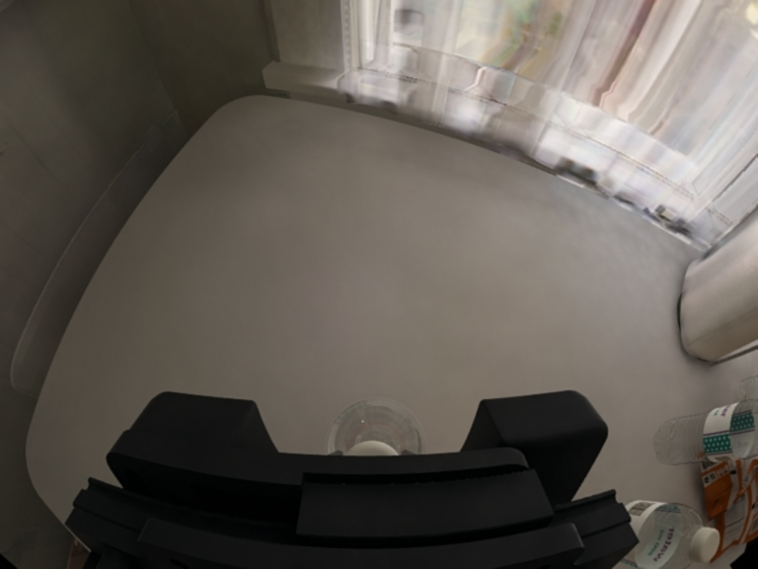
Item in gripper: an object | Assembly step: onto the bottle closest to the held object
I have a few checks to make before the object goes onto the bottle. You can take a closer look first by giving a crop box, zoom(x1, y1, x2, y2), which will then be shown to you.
zoom(290, 370, 450, 530)
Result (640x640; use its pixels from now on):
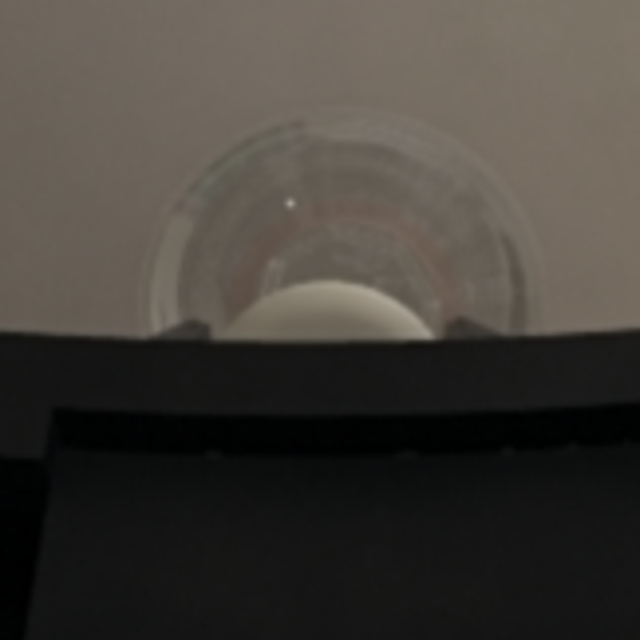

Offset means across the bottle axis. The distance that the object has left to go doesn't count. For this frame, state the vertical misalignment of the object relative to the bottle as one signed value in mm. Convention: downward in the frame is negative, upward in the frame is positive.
-9.7 mm

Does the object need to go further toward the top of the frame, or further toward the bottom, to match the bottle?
Further toward the top
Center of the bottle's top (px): [346, 316]
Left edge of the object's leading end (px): [205, 396]
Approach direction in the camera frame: [-0.02, 0.42, 0.91]
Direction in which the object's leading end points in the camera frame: [-0.02, 0.44, 0.90]

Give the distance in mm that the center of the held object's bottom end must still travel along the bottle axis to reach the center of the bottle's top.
Hard to tell from nearly end-on: probably 0 to 12 mm. A side view would settle it.
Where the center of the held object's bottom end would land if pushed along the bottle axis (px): [327, 392]
